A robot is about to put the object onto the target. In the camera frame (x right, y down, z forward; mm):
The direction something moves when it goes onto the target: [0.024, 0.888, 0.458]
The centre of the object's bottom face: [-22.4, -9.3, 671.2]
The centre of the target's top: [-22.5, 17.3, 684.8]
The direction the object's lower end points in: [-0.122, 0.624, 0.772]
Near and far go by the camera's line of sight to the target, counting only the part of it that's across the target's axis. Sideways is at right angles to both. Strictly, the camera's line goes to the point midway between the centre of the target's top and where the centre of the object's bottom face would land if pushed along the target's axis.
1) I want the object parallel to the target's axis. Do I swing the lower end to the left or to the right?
right

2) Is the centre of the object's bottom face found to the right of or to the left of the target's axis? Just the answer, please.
right

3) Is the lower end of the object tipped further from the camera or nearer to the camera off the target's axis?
further
